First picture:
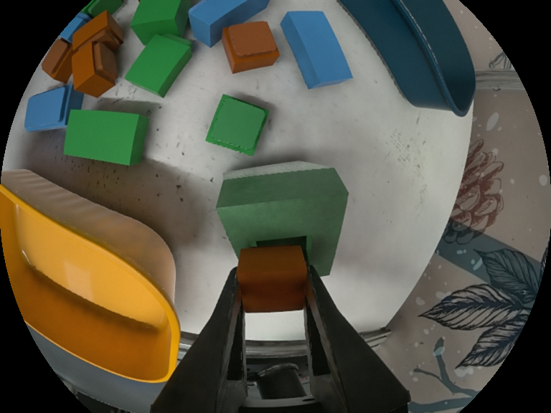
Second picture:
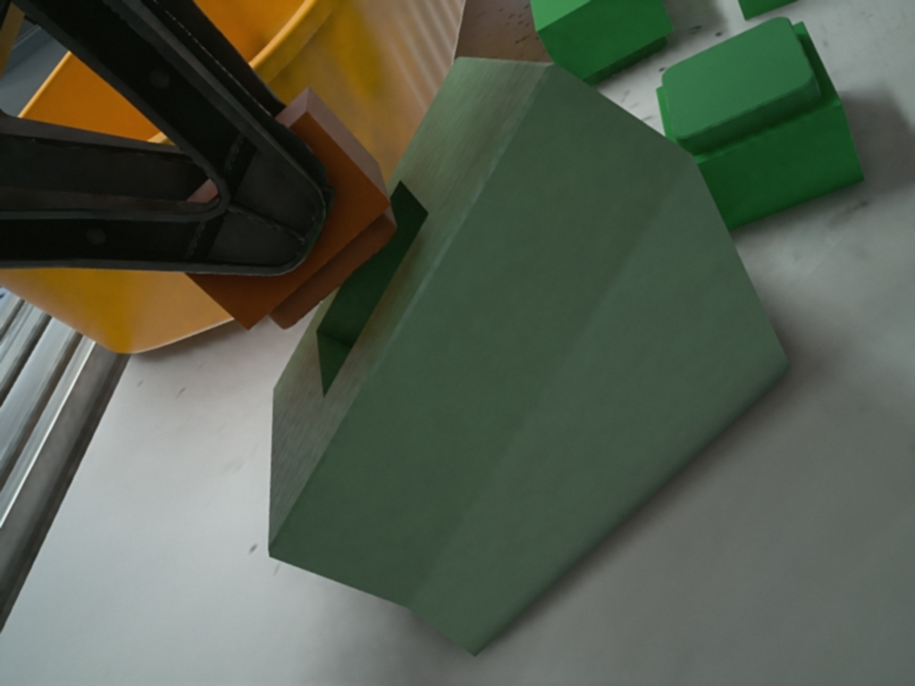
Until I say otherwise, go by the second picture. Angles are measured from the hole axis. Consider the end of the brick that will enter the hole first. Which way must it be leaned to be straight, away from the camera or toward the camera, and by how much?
Toward the camera, 5°

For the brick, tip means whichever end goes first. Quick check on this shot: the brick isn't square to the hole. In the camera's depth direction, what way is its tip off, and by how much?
Away from the camera, 5°

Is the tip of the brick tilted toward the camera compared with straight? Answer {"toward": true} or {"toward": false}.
{"toward": false}

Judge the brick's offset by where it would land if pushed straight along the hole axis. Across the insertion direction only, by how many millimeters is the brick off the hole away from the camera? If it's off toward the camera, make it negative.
+7 mm

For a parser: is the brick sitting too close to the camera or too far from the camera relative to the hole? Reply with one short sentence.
It is too far from the camera.

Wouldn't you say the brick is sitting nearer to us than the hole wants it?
No

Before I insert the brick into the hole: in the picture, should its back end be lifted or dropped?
Dropped

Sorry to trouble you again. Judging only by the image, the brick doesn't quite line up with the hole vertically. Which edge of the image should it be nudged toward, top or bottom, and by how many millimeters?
Bottom, 1 mm
